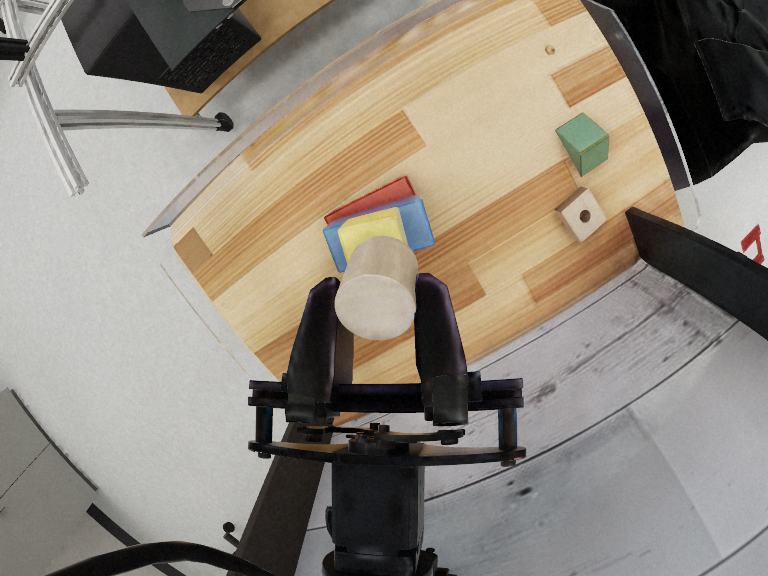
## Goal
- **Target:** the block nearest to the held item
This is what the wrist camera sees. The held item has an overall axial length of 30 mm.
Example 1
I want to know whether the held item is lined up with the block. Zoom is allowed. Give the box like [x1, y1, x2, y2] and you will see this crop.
[290, 170, 480, 360]
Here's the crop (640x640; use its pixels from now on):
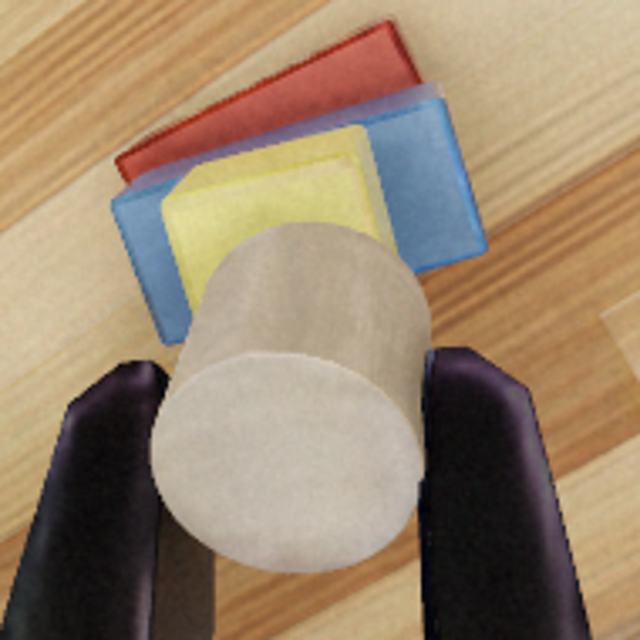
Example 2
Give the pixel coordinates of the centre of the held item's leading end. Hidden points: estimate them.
(315, 324)
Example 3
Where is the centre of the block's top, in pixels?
(281, 270)
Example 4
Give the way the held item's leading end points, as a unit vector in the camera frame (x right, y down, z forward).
[0.10, -0.55, 0.83]
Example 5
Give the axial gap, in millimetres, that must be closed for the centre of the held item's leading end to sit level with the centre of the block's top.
28.4 mm
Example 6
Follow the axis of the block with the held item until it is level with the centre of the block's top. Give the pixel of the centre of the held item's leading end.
(330, 265)
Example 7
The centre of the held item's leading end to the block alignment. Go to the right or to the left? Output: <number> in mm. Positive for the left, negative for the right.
6.5
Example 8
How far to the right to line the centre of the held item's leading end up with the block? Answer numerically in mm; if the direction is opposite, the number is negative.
-6.5
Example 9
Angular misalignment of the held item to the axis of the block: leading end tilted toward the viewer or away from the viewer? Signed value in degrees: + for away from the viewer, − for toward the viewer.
-12.3
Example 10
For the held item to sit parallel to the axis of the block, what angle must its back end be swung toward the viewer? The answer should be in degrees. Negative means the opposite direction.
12.3
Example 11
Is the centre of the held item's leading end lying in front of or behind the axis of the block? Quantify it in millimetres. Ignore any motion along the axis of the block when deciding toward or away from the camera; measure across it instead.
3.1 mm in front
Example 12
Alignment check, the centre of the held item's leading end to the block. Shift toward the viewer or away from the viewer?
away
